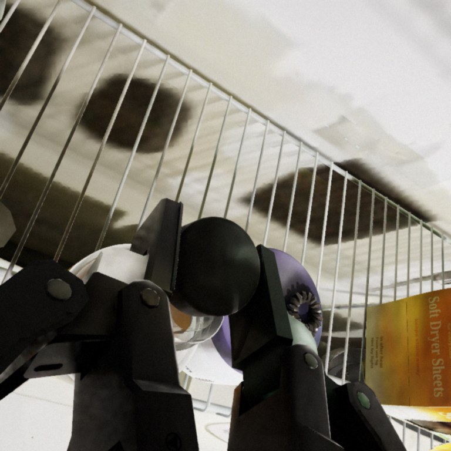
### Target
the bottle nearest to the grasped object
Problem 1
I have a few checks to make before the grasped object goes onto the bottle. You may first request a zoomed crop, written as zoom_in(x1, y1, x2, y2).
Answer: zoom_in(40, 140, 290, 390)
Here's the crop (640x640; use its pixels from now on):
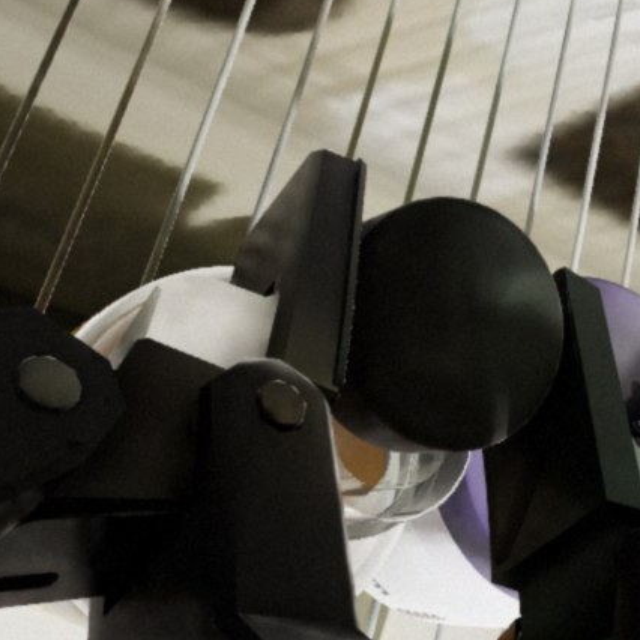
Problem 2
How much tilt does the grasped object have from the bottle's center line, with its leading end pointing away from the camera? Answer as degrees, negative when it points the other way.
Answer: 4
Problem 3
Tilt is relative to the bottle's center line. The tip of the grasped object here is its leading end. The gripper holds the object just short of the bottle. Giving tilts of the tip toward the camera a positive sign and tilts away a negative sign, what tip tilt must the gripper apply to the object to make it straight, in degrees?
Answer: +4°
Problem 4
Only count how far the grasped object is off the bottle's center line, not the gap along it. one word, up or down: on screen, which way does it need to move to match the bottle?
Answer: down
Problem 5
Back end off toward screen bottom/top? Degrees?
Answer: Toward screen bottom, 2°
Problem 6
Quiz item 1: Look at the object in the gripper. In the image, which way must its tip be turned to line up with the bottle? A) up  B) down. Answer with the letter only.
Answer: B
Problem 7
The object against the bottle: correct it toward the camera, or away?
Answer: away
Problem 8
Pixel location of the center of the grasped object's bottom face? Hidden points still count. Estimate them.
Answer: [412, 330]
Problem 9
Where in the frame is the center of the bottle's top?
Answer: [399, 426]
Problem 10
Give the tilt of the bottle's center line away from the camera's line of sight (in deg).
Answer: 29°
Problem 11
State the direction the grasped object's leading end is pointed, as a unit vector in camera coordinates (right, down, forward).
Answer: [-0.50, 0.19, 0.85]
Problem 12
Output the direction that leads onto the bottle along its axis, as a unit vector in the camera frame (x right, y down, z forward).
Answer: [-0.54, 0.23, 0.81]
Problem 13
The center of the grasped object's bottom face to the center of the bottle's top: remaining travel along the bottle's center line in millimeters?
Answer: 9.8 mm
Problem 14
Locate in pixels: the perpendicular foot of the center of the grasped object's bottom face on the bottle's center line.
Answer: [437, 421]
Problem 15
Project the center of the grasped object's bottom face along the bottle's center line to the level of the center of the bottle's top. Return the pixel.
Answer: [376, 341]
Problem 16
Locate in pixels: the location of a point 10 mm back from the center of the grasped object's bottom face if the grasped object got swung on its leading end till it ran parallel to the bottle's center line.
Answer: [454, 318]
